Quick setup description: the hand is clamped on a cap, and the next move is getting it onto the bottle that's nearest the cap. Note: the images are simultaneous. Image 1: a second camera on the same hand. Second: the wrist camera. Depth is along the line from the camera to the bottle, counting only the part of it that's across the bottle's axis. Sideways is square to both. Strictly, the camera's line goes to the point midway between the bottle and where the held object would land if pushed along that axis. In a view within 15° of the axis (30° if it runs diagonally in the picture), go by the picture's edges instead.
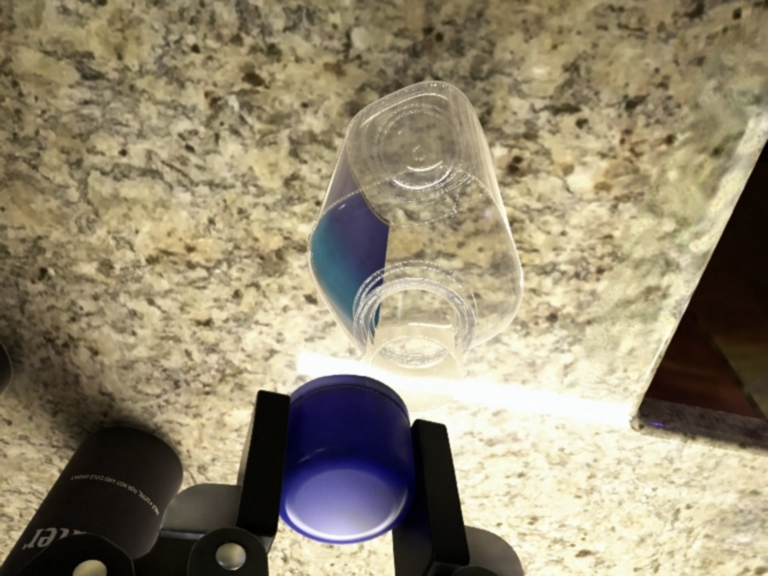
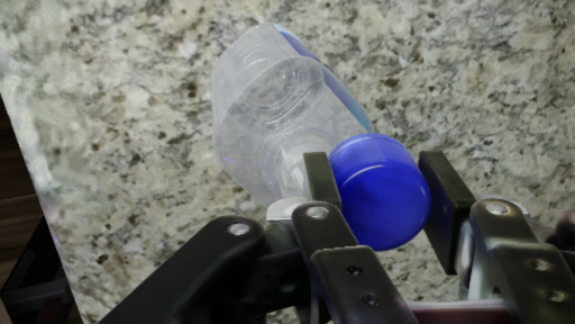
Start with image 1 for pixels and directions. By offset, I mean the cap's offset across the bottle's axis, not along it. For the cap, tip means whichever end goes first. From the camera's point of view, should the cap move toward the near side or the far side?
Toward the near side.

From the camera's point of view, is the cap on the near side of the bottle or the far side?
The far side.

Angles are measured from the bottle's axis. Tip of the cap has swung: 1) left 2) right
1

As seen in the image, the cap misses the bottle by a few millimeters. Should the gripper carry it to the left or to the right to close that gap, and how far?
To the right, 15.6 mm

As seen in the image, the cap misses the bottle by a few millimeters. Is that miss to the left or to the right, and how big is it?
To the left, 15.6 mm
